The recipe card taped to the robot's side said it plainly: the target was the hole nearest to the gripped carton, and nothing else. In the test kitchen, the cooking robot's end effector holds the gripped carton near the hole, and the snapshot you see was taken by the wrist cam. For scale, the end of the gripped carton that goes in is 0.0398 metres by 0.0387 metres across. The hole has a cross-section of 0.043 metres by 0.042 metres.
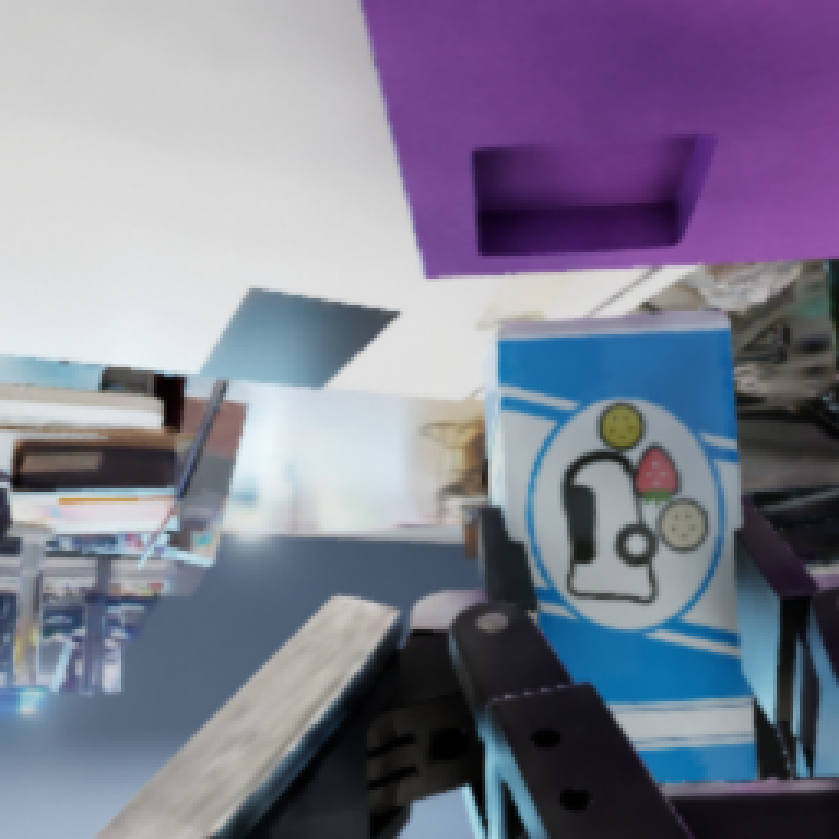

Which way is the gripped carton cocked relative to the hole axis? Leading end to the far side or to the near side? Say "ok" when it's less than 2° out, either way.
Near side

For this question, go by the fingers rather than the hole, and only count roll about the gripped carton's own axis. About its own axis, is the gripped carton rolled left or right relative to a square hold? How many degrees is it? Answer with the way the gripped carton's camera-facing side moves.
1° right

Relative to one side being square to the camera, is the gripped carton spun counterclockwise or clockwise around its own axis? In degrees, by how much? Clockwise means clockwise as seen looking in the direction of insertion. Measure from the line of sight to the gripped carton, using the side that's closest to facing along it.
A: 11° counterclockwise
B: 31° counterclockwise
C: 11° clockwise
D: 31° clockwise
C

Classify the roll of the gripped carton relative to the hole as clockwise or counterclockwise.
Clockwise

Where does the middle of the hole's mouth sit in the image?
(585, 203)

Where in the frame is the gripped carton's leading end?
(592, 327)

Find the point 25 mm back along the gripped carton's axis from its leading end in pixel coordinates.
(600, 465)

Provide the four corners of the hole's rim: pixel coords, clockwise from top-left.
(468, 147), (723, 131), (680, 247), (478, 258)

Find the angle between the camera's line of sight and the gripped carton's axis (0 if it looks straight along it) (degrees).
85

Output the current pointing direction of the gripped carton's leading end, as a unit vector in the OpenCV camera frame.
[-0.06, -1.00, -0.01]

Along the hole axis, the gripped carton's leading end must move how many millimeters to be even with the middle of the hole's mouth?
25 mm

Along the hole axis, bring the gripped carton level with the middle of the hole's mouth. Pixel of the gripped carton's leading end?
(585, 203)

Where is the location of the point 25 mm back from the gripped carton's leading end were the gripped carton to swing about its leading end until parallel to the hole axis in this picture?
(600, 461)
